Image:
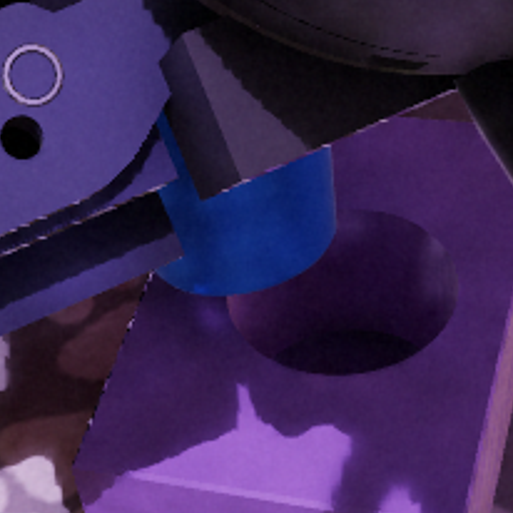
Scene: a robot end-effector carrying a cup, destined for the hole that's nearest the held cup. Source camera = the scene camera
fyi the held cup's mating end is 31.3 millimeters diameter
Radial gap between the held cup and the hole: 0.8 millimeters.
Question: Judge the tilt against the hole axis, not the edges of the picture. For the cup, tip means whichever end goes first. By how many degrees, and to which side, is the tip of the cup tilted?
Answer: 5° to the right
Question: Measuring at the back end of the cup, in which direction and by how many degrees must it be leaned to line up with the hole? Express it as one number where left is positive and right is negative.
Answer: -5°
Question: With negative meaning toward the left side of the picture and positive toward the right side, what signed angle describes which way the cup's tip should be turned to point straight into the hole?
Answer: -5°
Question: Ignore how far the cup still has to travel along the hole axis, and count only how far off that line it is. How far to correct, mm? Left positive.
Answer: -13.2 mm
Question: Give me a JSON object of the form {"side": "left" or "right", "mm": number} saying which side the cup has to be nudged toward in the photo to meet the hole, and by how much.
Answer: {"side": "right", "mm": 13.2}
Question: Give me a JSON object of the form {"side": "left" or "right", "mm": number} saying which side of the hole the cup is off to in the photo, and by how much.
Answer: {"side": "left", "mm": 13.2}
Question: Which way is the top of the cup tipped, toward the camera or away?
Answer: away
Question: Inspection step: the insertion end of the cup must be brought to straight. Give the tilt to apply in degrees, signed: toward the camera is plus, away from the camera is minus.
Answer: -15°
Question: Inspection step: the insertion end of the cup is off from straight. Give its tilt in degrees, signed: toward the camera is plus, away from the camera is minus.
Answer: 15°
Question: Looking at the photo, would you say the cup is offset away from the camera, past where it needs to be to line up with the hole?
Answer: Yes
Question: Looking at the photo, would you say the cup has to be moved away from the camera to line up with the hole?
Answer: No
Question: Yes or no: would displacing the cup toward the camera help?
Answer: Yes
